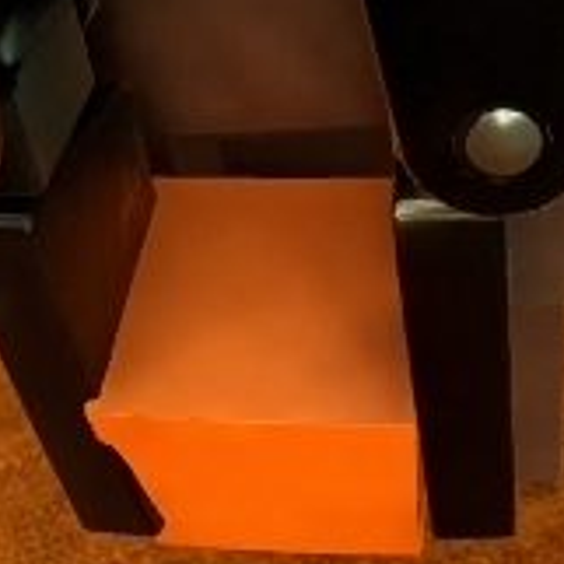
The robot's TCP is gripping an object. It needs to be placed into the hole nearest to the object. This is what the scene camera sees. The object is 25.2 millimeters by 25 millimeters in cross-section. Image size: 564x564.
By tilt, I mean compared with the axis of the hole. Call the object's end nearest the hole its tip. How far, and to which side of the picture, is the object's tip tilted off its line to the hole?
2° to the left
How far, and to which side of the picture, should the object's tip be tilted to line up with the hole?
2° to the right
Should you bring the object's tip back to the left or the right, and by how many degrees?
The right, 2°
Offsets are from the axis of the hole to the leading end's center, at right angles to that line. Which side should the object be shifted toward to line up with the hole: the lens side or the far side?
the lens side
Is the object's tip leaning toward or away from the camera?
It's leaning toward the camera.
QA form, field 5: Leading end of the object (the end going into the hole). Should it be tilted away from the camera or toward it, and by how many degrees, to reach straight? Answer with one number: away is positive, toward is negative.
8°
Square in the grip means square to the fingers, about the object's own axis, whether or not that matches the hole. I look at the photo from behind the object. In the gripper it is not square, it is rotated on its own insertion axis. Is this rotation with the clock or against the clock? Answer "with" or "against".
with
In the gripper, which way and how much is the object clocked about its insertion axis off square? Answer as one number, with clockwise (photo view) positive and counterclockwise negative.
3°
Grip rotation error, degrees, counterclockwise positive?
-3°
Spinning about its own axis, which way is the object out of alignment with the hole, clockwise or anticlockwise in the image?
It's out clockwise.
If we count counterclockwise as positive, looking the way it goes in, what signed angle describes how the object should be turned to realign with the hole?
3°
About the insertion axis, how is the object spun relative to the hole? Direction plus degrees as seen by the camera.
CW 3°
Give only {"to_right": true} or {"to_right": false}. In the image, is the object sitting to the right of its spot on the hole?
{"to_right": false}
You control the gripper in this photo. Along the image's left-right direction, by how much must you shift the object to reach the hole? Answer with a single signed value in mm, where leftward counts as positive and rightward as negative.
-4.2 mm
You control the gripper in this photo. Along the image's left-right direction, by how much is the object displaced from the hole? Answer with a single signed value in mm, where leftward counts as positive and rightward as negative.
+4.2 mm
